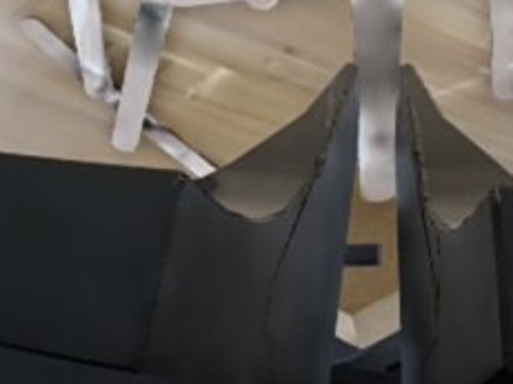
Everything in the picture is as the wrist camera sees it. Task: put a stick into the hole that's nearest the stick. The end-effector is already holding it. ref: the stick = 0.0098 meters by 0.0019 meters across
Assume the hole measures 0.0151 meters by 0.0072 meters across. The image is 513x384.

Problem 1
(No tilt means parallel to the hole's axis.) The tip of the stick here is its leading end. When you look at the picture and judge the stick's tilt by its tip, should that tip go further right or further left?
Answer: The tip should go further right.

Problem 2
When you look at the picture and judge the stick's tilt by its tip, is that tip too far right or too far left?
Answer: The tip is too far left.

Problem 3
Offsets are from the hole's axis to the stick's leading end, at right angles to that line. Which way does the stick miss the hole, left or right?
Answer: right

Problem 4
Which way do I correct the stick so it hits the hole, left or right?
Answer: left

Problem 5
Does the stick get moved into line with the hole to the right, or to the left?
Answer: left

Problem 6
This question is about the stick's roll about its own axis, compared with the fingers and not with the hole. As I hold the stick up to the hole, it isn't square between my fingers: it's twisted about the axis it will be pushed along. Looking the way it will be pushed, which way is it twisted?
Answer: Counterclockwise

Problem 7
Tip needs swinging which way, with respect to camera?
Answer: Toward the camera.

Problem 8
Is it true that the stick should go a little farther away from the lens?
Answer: No

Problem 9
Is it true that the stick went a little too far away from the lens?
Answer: Yes
